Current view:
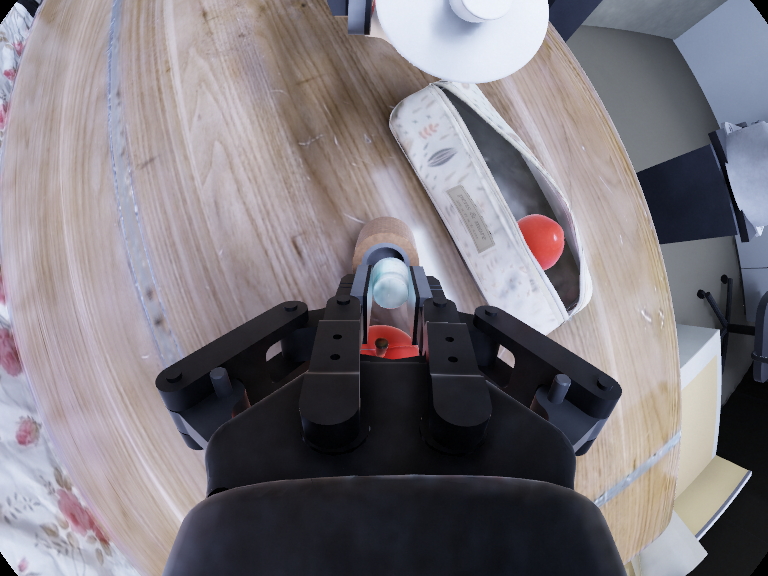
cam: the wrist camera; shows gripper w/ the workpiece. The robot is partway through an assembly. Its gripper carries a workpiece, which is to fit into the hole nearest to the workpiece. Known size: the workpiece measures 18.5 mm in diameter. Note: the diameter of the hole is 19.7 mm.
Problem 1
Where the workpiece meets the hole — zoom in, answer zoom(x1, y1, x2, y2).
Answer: zoom(330, 230, 430, 330)
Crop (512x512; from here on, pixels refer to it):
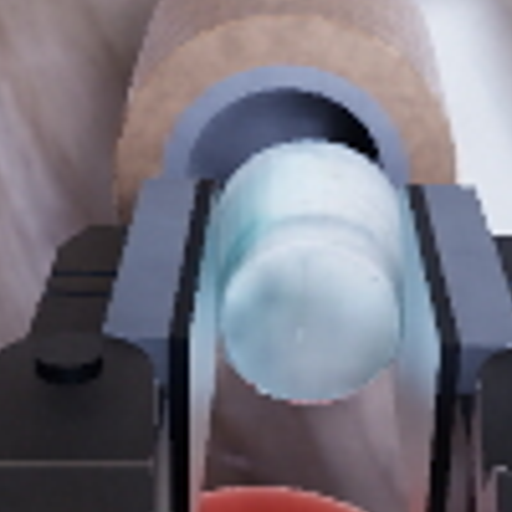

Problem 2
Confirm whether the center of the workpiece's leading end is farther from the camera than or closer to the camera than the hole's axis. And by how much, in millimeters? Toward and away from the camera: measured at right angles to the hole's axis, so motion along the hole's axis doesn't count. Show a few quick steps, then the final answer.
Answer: Leading end at (309, 229), hole at (285, 181)
Gap along the axis ≈ 4.5 mm
Pushed straight in, it lands at (309, 210)
Its miss has a component of 27.9 px farther from the camera
Scale that way ≈ 9.2 px/mm
Offset = 27.9 / 9.2 = 3.0 mm
=> farther, 3.0 mm

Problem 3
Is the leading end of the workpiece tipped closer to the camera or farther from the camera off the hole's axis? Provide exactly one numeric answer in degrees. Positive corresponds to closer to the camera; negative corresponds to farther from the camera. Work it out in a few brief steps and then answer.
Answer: If it were straight, the workpiece would be seen about 25° from end-on
It's seen about 25° from end-on
Its back end leans 25 - 25 = 0°
=> 0

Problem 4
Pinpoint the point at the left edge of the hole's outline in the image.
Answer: (185, 180)

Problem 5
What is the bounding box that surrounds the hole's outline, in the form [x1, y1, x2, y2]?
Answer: [185, 88, 384, 270]

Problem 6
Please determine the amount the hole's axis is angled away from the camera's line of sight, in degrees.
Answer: 23 deg

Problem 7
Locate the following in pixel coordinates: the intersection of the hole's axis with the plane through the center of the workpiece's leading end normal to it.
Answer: (284, 200)

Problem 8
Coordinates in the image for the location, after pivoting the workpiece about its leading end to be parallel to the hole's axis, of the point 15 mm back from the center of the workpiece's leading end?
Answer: (309, 300)
